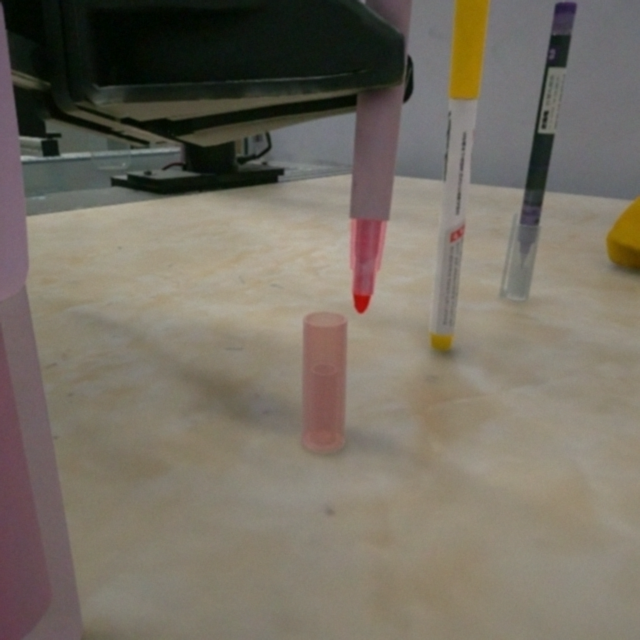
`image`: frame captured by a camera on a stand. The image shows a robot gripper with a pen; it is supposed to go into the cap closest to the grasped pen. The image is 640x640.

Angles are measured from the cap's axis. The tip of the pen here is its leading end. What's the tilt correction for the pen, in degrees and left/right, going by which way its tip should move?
3° right
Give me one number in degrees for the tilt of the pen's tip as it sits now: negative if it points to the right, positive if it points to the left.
+3°
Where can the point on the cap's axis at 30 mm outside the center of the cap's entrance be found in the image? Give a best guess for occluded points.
(327, 212)
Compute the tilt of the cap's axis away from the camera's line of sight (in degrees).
70
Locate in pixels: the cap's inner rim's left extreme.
(306, 318)
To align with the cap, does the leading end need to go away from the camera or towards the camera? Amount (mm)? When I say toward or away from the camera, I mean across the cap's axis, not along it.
0.5 mm away
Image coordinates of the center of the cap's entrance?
(325, 318)
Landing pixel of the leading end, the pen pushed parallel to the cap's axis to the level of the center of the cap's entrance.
(360, 320)
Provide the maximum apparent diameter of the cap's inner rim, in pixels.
38
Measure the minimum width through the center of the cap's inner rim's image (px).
13
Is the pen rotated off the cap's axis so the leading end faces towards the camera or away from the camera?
Towards
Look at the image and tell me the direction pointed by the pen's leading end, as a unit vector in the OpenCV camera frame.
[-0.08, 0.99, 0.15]
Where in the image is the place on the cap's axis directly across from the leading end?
(325, 312)
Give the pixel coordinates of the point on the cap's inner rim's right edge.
(344, 319)
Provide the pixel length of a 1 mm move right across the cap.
3.5
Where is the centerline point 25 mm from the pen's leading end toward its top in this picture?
(368, 224)
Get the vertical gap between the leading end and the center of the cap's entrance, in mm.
1.9
